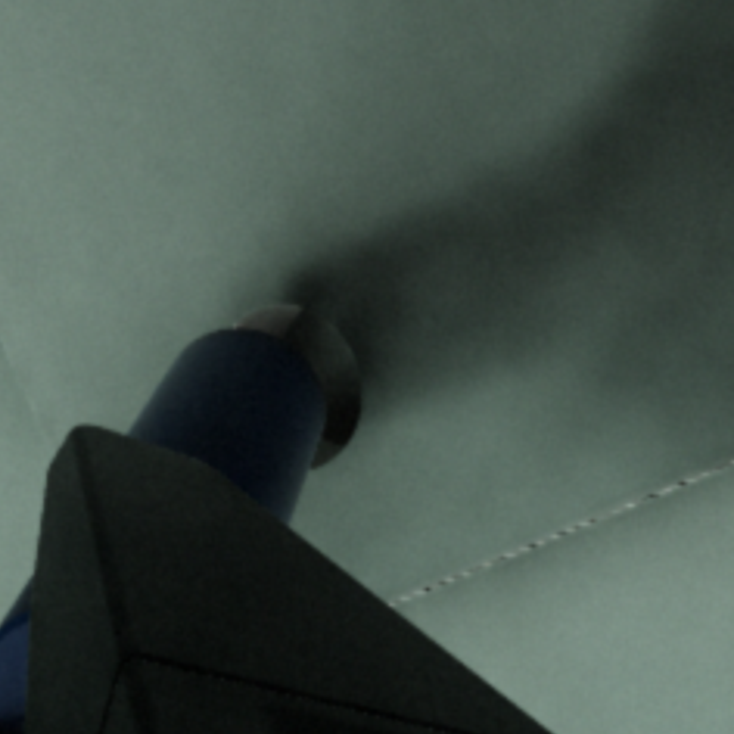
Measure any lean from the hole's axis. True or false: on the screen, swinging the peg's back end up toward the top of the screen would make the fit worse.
False
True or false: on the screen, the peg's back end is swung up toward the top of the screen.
False
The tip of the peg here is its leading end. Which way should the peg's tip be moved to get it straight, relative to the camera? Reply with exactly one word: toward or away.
toward
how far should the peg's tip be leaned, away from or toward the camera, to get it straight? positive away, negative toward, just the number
-13°
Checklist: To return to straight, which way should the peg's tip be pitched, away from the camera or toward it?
The tip should be pitched 13° toward the camera.
